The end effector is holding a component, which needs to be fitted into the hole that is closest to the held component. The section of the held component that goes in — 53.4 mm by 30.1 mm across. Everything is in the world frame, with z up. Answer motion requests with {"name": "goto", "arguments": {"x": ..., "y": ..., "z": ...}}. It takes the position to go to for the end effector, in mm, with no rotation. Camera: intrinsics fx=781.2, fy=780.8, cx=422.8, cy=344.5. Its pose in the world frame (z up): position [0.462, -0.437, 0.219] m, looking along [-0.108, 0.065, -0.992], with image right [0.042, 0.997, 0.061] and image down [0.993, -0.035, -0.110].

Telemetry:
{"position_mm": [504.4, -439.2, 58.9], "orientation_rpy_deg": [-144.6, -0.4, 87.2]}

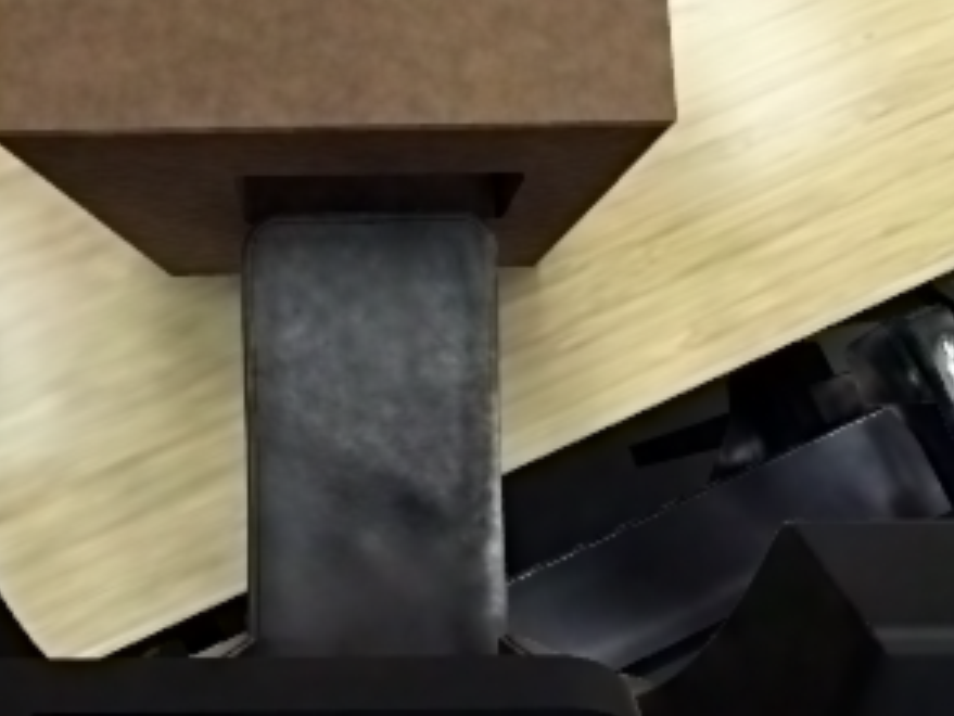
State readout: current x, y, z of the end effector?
[504.4, -439.2, 58.9]

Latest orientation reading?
[-144.6, -0.4, 87.2]
